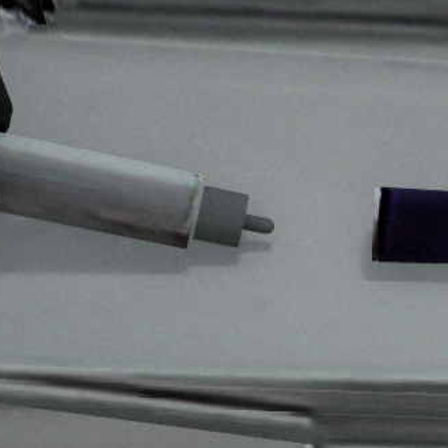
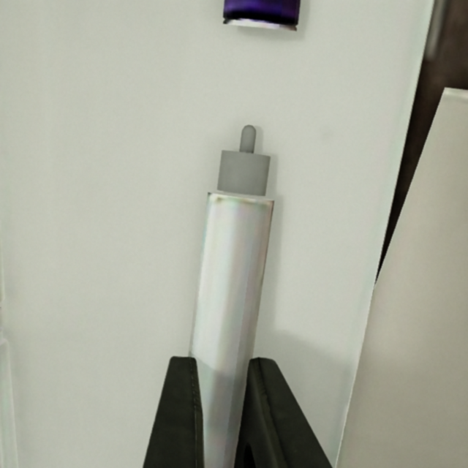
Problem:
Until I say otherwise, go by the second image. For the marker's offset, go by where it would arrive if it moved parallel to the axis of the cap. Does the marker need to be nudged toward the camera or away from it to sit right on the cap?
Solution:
Toward it
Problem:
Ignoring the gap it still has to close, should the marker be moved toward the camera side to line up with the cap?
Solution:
Yes
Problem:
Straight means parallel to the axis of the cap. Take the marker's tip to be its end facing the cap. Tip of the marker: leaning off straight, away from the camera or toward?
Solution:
Away
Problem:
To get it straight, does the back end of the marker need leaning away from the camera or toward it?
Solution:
Away from the camera
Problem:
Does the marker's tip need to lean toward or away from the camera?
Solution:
It needs to lean toward the camera.
